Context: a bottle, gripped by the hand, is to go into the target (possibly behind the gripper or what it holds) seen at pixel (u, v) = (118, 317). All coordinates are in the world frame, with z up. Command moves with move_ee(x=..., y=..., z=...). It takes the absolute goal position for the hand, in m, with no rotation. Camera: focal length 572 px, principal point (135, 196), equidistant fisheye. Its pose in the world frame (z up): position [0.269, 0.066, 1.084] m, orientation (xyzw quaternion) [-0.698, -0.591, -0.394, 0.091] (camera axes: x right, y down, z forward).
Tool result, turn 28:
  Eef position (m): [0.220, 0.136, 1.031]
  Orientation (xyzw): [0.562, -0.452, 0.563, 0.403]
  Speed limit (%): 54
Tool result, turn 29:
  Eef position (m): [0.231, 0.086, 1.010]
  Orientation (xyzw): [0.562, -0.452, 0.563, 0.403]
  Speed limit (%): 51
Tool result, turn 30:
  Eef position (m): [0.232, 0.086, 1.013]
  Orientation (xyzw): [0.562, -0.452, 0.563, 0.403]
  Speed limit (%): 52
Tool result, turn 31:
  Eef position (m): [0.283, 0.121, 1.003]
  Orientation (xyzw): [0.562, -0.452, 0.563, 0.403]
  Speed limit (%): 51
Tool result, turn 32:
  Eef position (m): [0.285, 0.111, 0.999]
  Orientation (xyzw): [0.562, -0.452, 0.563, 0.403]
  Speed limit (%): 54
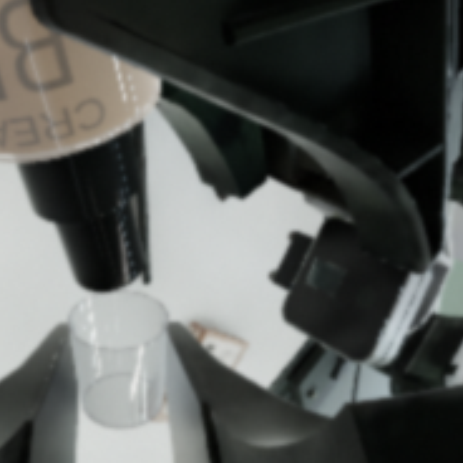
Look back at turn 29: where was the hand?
[0.231, 0.086, 1.010]
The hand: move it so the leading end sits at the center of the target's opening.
move_ee(x=0.296, y=0.110, z=1.003)
